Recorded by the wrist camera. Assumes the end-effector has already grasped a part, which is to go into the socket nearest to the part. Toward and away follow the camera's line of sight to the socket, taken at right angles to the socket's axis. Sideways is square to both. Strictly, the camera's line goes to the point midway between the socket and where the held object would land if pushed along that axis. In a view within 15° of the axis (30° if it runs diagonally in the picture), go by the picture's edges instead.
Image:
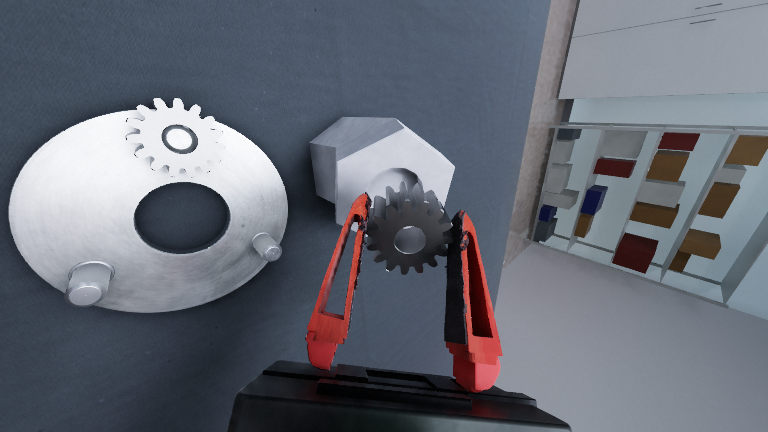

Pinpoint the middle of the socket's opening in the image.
[394, 195]

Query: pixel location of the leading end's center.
[405, 216]

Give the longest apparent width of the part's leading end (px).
75

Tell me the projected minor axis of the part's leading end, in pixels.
66

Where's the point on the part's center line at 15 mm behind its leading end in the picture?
[407, 229]

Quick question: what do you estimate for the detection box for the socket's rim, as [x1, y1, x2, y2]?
[364, 167, 423, 220]

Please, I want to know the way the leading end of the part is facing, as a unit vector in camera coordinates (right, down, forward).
[-0.01, -0.45, 0.89]

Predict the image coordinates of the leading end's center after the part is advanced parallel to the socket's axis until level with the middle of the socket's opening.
[389, 181]

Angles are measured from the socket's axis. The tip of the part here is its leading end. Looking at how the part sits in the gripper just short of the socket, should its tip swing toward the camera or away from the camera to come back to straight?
Its tip should swing 10° toward the camera.

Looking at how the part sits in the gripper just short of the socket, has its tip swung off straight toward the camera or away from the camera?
Its tip has swung 10° away from the camera.

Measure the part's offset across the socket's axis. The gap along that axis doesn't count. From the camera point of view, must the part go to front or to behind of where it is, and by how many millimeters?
To behind, 12 mm

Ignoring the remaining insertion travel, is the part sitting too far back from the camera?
No.
